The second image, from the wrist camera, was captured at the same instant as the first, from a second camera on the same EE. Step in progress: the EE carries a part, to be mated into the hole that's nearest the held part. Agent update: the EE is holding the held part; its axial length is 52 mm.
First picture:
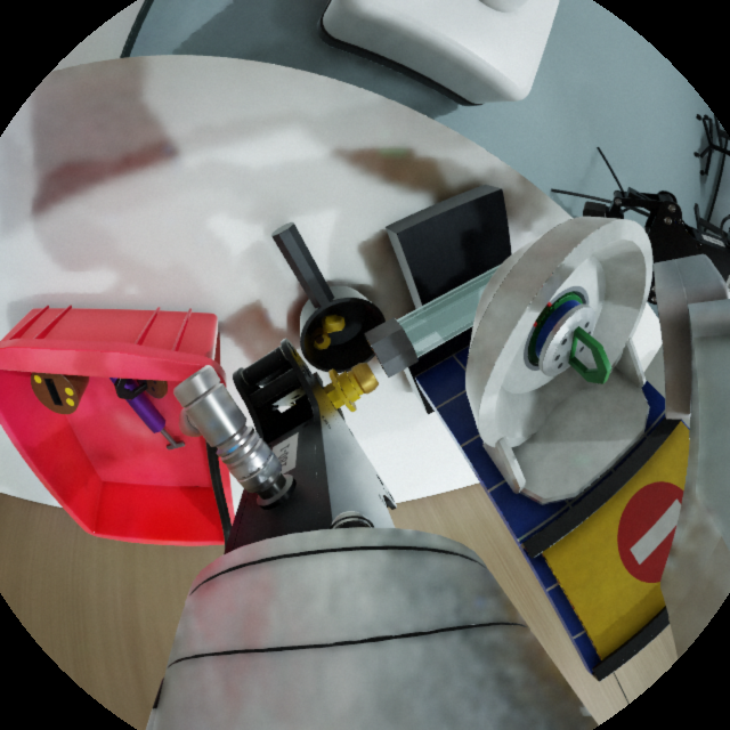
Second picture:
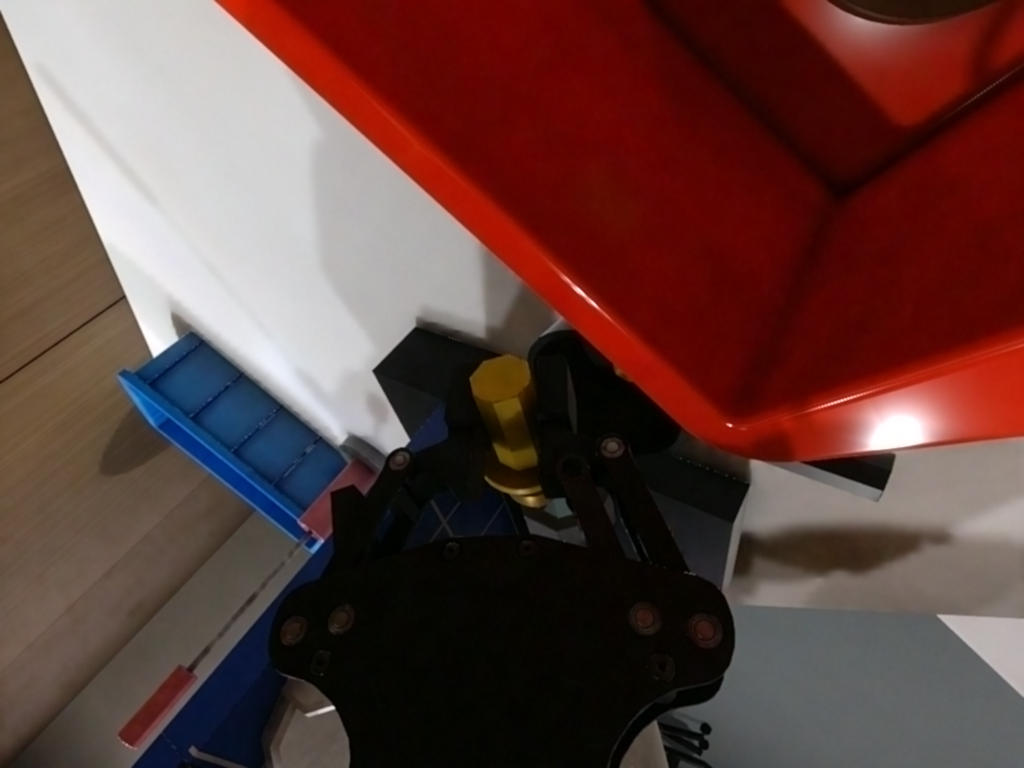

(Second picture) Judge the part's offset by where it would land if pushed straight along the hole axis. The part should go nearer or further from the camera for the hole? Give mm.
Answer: Further, 1.3 mm.
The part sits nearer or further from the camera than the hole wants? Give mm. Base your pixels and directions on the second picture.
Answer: Nearer, 1.3 mm.
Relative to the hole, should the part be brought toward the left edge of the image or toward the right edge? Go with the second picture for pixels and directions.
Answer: It should be brought toward the right edge.
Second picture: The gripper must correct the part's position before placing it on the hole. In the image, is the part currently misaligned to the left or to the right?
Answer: To the left
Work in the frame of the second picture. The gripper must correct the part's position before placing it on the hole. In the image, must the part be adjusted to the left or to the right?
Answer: To the right
